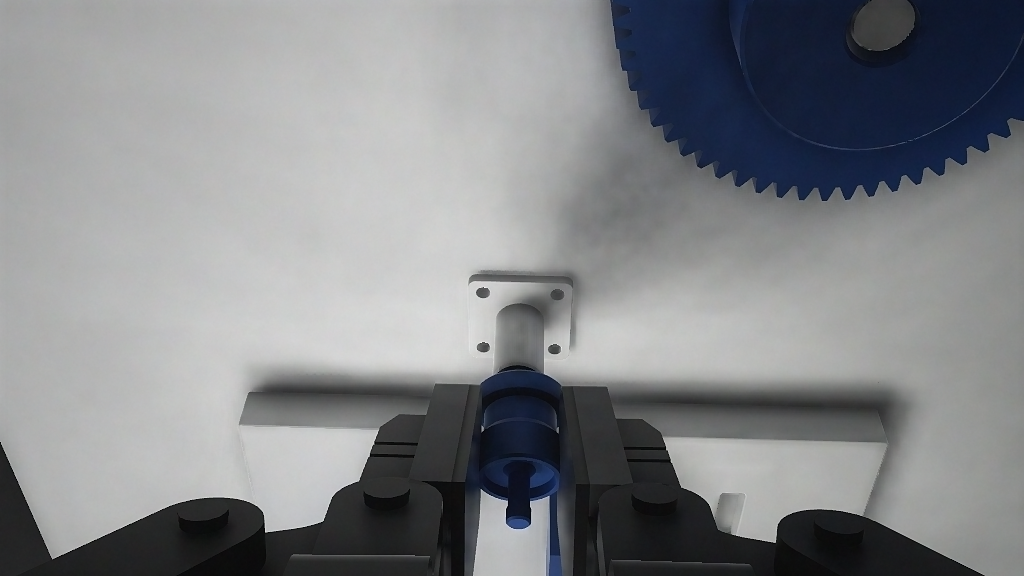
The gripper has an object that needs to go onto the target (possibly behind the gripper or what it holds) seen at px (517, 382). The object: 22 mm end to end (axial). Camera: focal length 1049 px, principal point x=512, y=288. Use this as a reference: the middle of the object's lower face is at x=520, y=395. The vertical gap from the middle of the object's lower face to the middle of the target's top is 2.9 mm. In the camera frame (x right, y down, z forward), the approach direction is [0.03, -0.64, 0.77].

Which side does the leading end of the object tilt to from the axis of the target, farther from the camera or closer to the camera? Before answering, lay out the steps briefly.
Leading end at x=520, y=395
20 mm back along its center line: x=518, y=508
If it were straight, that would be at x=517, y=496
The difference has a component of 13.4 px farther from the camera
At about 4.45 px/mm, that's 13.4 / 4.45 = 3.0 mm
Its tail end leans asin(3.0 / 20) = 9° that way, so its leading end points closer to the camera
=> Closer

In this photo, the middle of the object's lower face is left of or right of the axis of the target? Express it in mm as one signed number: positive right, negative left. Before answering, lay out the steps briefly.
Leading end at x=520, y=395, target at x=517, y=382
Gap along the axis ≈ 2.9 mm
Pushed straight on, it lands at x=521, y=382
Its miss has a component of 3.1 px right
Scale that way ≈ 6.27 px/mm
Offset = 3.1 / 6.27 = 0.5 mm
=> 0.5
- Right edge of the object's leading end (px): x=566, y=397
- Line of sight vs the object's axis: 54°
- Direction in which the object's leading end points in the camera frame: [0.02, -0.75, 0.66]
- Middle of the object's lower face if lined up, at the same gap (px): x=517, y=395
